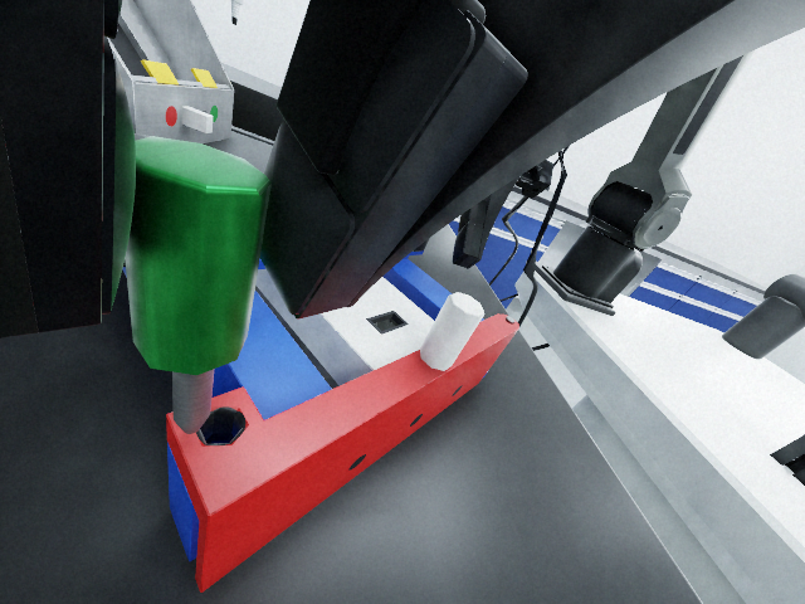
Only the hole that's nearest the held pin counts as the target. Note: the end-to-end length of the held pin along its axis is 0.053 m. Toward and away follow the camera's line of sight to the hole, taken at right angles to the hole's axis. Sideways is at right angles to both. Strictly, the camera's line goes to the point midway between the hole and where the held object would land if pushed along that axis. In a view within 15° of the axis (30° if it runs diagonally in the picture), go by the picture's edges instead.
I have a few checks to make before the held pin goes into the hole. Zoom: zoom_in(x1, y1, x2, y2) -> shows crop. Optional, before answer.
zoom_in(50, 310, 280, 540)
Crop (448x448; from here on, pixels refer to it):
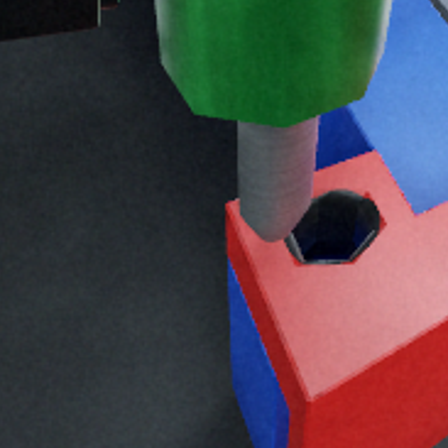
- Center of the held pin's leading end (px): (275, 230)
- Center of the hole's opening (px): (334, 225)
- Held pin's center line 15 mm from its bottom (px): (279, 135)
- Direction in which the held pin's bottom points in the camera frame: [-0.37, 0.78, 0.51]
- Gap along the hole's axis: 3.0 mm
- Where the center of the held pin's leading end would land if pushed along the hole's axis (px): (274, 247)
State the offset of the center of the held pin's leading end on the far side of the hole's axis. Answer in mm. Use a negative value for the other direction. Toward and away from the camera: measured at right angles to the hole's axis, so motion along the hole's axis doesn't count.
-1.8
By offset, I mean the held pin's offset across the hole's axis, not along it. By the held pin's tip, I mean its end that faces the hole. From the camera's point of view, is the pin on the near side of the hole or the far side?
The near side.
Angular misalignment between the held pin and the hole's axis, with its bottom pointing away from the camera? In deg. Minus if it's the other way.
1
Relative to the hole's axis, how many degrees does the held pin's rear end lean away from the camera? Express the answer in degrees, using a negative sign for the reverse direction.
-1
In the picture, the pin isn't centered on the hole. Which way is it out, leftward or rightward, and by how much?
Leftward, 5.4 mm
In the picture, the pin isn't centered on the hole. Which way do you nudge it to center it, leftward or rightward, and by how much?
Rightward, 5.4 mm
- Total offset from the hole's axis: 5.7 mm
